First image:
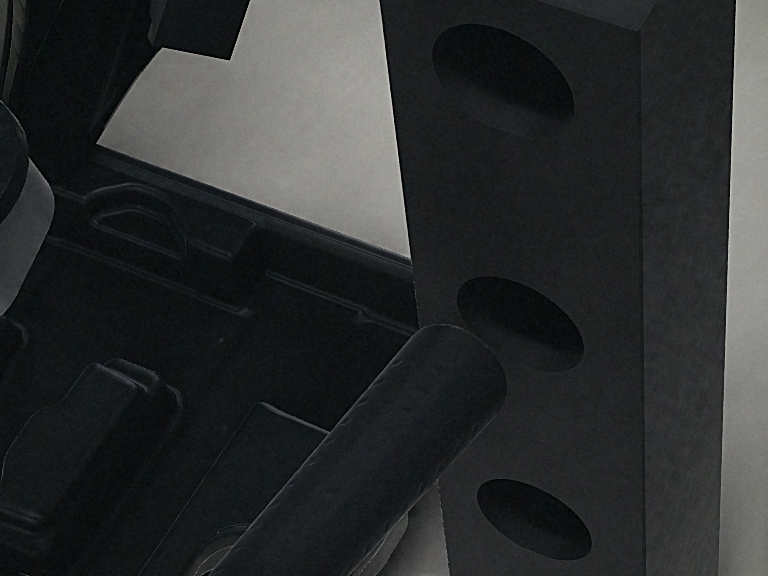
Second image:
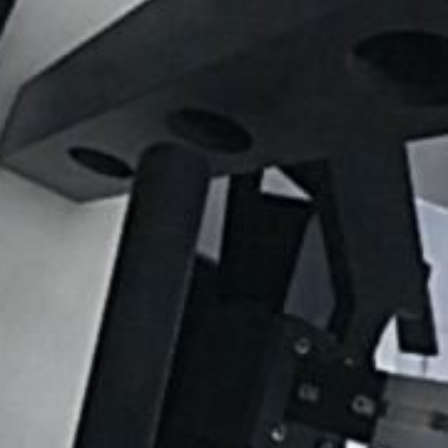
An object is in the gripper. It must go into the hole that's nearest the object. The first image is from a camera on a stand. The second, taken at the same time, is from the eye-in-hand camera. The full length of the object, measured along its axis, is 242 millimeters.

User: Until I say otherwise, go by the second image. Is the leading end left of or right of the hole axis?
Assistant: Left
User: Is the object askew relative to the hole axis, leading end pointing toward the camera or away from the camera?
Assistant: Away
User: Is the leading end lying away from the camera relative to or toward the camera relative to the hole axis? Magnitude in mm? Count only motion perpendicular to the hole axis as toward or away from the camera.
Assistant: Toward, 2 mm
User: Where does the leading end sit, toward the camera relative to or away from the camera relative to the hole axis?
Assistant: Toward
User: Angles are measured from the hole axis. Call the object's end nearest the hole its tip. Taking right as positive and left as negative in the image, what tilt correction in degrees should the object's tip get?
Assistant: 5°
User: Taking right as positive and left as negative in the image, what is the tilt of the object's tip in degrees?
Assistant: -5°
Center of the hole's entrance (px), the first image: x=520, y=325
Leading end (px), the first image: x=461, y=367
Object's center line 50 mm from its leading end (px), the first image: x=326, y=519
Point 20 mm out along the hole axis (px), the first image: x=475, y=401
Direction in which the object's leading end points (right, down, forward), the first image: [0.51, -0.53, 0.67]
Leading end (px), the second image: x=176, y=162
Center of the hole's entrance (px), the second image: x=208, y=132
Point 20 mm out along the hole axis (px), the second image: x=189, y=192
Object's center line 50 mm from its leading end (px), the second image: x=140, y=319
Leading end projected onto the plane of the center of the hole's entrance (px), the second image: x=189, y=122
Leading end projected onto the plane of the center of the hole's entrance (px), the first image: x=490, y=318
